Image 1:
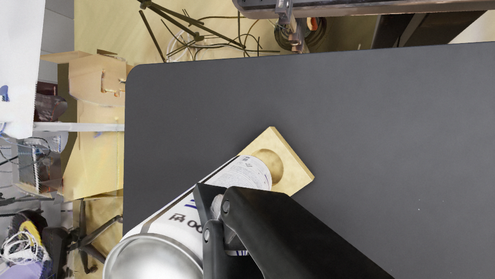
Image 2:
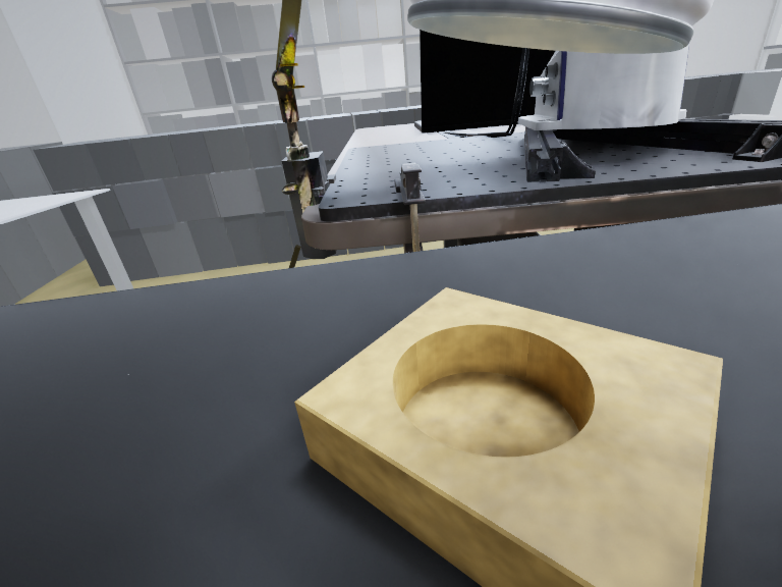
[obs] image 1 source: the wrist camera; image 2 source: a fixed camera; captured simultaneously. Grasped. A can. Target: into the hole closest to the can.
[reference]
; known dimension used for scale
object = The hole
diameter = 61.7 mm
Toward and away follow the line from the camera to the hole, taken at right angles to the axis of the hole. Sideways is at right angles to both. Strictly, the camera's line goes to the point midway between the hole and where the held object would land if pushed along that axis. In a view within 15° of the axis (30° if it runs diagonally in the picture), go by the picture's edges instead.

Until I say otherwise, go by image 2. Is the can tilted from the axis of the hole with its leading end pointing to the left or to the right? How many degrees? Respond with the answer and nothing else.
Left, 11°

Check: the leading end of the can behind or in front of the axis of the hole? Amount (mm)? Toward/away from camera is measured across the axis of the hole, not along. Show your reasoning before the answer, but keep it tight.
Image 2: leading end at [536, 38], hole at [487, 376]
Image 1: leading end at [247, 178], hole at [264, 168]
Let g be the gap along the axis, d the offset away from image 2's camera, and s the offset to the right in image 2
s ≈ 7.9 mm
In image 2 it looks 74.9 mm out along the axis: 0.77 g + 0.64 d - 0.03 s = 74.9
In image 1 it looks 24.2 mm out along the axis: 0.38 g - 0.77 d - 0.52 s = 24.2
Solving: g = 90.9 mm, d = 8.1 mm
Answer: Behind, 8.1 mm

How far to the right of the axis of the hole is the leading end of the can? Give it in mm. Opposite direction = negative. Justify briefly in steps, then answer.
Leading end at [536, 38], hole at [487, 376]
Gap along the axis ≈ 91.4 mm
Pushed straight in, it lands at [513, 363]
Its miss has a component of 25.0 px to the right
Scale that way ≈ 3.17 px/mm
Offset = 25.0 / 3.17 = 7.9 mm
Answer: +7.9
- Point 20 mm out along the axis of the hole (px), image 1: [260, 170]
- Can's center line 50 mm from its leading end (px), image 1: [234, 195]
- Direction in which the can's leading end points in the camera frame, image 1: [0.24, -0.13, 0.96]
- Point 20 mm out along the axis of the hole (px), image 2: [489, 323]
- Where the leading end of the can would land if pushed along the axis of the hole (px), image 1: [270, 166]

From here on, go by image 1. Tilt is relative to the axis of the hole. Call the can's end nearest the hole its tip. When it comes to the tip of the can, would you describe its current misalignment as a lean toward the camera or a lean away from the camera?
Away

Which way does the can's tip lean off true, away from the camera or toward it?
Away
